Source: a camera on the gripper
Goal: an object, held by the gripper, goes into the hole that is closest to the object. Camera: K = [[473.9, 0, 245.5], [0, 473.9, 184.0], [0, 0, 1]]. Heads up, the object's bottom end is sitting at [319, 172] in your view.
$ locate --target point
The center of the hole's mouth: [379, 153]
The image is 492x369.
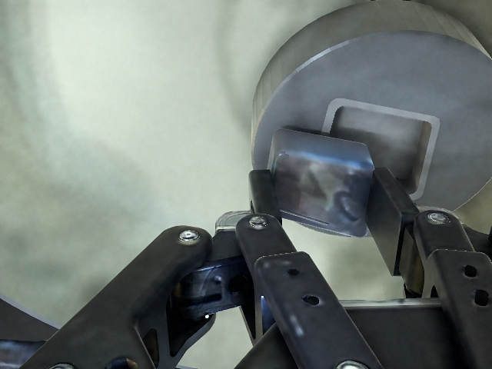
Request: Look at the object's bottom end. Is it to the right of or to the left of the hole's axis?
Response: Left
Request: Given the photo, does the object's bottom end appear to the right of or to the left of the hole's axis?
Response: Left
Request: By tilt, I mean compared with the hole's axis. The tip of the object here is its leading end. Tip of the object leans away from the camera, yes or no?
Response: Yes
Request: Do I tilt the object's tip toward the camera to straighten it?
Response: Yes.
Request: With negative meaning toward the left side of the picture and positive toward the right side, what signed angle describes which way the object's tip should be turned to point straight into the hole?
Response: +2°
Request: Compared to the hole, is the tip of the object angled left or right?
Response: Left.
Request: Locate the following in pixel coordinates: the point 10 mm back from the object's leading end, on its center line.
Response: [322, 189]
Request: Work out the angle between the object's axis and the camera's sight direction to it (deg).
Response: 38 degrees
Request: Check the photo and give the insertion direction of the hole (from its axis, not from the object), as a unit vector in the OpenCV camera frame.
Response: [0.02, -0.67, 0.74]
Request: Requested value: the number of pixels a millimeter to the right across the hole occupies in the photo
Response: 2.7
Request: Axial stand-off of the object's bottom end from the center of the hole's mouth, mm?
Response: 5 mm
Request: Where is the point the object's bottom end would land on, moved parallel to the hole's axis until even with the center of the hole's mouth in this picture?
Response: [318, 164]
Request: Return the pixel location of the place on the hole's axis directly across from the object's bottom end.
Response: [381, 161]
